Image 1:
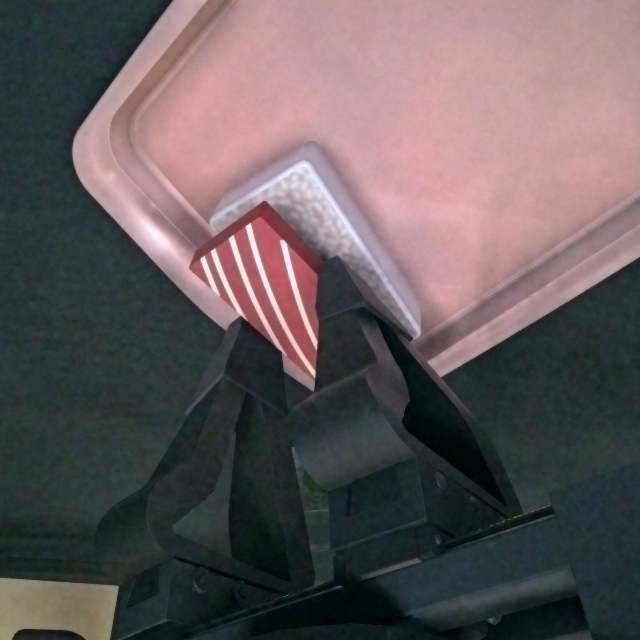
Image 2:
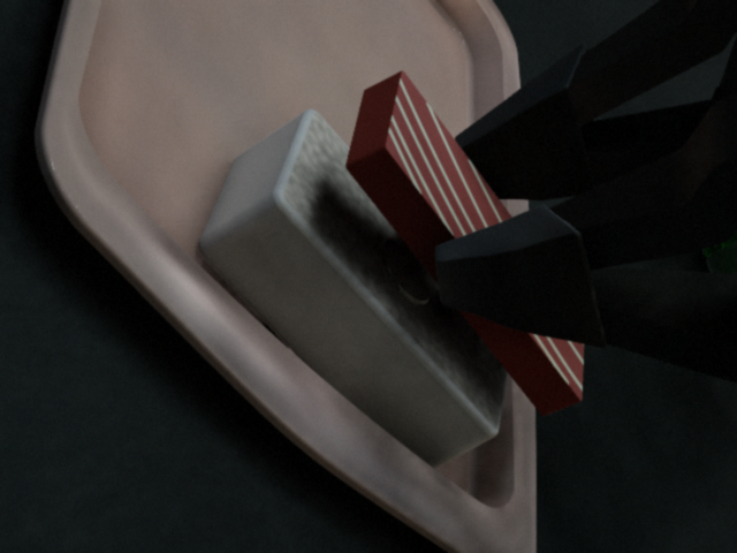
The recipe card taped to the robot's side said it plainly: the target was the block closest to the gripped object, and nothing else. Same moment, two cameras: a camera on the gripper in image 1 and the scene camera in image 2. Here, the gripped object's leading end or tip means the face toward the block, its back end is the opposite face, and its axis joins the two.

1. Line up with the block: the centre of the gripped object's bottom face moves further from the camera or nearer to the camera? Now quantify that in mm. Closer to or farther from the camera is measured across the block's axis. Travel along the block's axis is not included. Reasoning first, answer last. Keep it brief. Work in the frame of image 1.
Image 1: leading end at (312, 307), block at (318, 282)
Image 2: leading end at (454, 255), block at (407, 268)
Let g be the gap along the axis, d the offset away from image 1's camera, and s the offset to the right in image 1
s ≈ -0.3 mm
In image 1 it looks 7.8 mm out along the axis: 0.5 g + 0.87 d = 7.8
In image 2 it looks 9.5 mm out along the axis: 0.9 g - 0.15 d + 0.4 s = 9.5
Solving: g = 11.1 mm, d = 2.6 mm
So: 2.6 mm nearer

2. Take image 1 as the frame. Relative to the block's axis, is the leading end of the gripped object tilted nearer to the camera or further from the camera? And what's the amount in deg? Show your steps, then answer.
If it were straight, the gripped object would be seen about 32° from end-on
It's seen about 38° from end-on
Its back end leans 38 - 32 = 6° further from the camera, so its leading end points nearer to the camera
So: 6° nearer

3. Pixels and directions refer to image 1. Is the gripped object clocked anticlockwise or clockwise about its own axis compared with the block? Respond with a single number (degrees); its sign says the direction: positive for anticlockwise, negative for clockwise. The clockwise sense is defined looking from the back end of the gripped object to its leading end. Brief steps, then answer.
Across its leading end, its midline runs from (228, 224) to (383, 376)
Matched to the block, that would run from (238, 218) to (374, 380)
So it's rolled about 6° anticlockwise
So: +6

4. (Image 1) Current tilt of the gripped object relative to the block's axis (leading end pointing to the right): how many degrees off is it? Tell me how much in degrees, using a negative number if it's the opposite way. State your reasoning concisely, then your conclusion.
Leading end at (312, 307)
10 mm back along its center line: (309, 327)
If it were straight, that would be at (308, 324)
The difference has a component of 1.8 px to the right
At about 3.42 px/mm, that's 1.8 / 3.42 = 0.5 mm
Its back end leans asin(0.5 / 10) = 3° that way, so its leading end points to the left
So: -3
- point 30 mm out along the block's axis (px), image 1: (307, 334)
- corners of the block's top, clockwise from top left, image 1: (206, 223), (304, 160), (423, 337), (330, 380)
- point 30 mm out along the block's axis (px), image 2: (525, 198)
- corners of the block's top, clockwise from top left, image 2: (315, 102), (516, 334), (501, 438), (281, 193)
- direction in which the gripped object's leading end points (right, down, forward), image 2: [-0.82, 0.37, 0.43]
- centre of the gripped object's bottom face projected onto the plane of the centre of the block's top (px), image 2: (411, 280)
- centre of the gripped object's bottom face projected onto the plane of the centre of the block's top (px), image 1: (316, 289)

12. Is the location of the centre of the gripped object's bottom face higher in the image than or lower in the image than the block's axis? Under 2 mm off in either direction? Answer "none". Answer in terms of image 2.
lower

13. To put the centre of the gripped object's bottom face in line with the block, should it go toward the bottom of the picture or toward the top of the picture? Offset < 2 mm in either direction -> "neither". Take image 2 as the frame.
up
